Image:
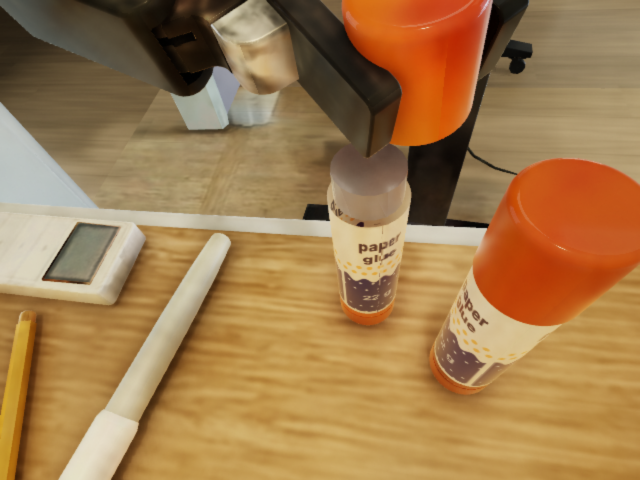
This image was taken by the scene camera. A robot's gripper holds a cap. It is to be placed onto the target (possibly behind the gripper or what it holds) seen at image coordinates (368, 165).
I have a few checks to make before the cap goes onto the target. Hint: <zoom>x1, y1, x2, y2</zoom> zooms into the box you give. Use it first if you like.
<zoom>220, 0, 550, 330</zoom>
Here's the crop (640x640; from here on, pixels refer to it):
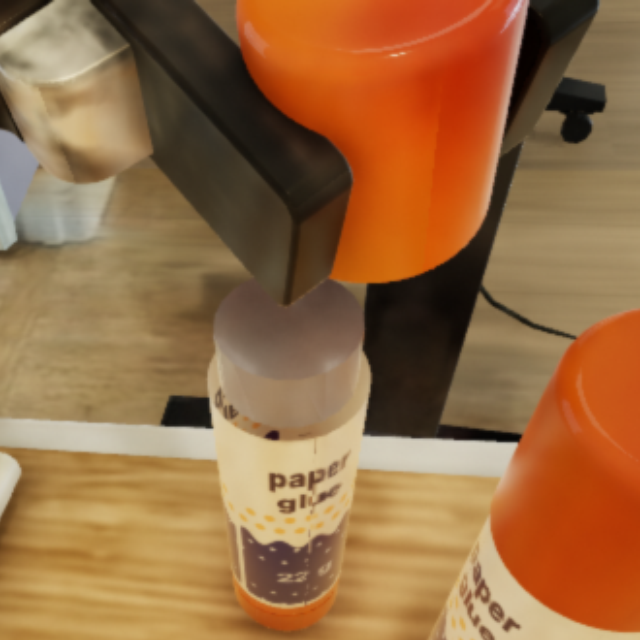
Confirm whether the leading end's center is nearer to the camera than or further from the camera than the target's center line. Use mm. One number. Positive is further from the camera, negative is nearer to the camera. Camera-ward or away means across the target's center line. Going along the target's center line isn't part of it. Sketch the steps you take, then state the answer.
Leading end at [374, 198], target at [288, 321]
Gap along the axis ≈ 17.2 mm
Pushed straight on, it lands at [361, 301]
Its miss has a component of 22.7 px further from the camera
Scale that way ≈ 5.05 px/mm
Offset = 22.7 / 5.05 = 4.5 mm
Answer: 4.5
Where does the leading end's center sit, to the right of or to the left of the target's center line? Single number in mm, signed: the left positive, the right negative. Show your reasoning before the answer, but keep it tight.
Leading end at [374, 198], target at [288, 321]
Gap along the axis ≈ 17.2 mm
Pushed straight on, it lands at [361, 301]
Its miss has a component of 71.9 px to the right
Scale that way ≈ 7.14 px/mm
Offset = 71.9 / 7.14 = 10.1 mm
Answer: -10.1
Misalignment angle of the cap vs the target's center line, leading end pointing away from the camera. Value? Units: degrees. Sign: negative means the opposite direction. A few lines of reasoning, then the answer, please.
If it were straight, the cap would be seen about 54° from end-on
It's seen about 44° from end-on
Its top leans 54 - 44 = 10° nearer to the camera, so its leading end points further from the camera
Answer: 10
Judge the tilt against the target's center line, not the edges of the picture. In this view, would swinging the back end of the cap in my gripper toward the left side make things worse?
Yes
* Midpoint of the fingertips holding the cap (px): [428, 167]
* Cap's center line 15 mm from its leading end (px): [375, 92]
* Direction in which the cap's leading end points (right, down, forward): [0.22, 0.41, 0.89]
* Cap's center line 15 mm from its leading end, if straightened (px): [390, 76]
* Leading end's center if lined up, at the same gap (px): [289, 220]
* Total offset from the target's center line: 11.0 mm
